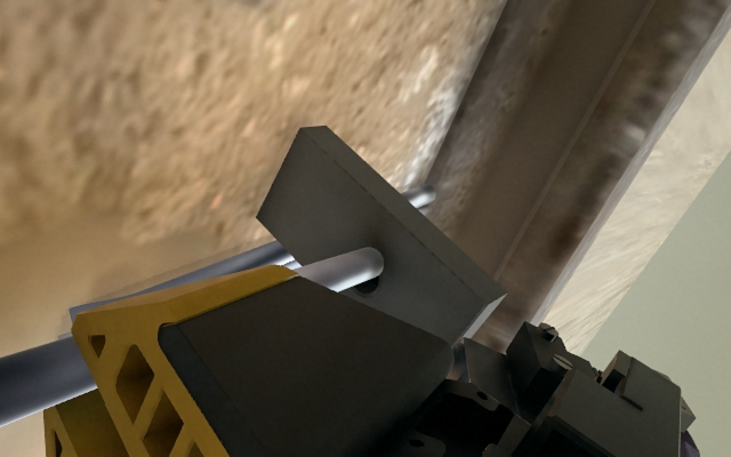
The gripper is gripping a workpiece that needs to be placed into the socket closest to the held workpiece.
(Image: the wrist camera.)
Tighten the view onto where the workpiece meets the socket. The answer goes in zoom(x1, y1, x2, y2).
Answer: zoom(300, 160, 440, 300)
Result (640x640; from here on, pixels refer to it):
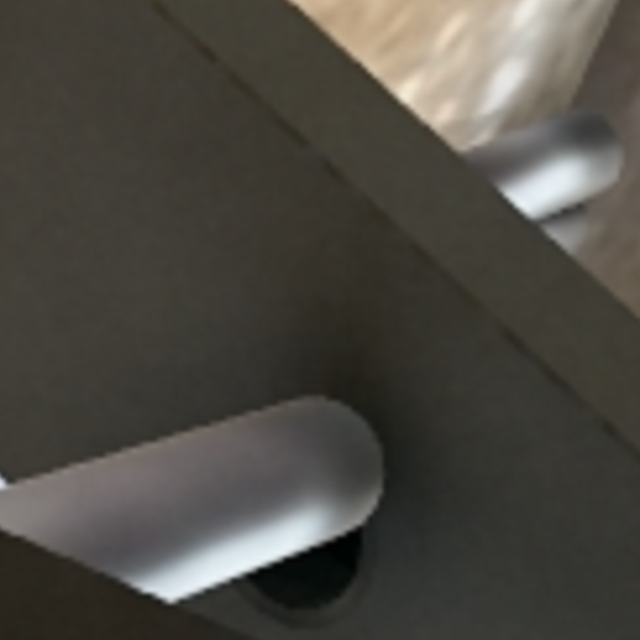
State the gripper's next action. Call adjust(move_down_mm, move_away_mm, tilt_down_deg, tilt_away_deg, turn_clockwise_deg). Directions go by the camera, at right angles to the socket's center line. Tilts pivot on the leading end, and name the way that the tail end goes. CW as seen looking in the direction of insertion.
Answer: adjust(3.9, 5.8, 1, 10, 0)
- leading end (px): [319, 466]
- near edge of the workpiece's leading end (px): [379, 443]
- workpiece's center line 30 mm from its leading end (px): [126, 533]
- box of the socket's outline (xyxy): [225, 447, 360, 609]
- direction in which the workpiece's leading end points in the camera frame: [0.46, -0.11, 0.88]
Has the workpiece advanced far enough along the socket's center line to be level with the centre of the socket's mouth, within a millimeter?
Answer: yes
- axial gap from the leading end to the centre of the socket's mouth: 1 mm
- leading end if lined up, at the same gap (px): [284, 532]
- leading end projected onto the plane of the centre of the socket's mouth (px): [327, 464]
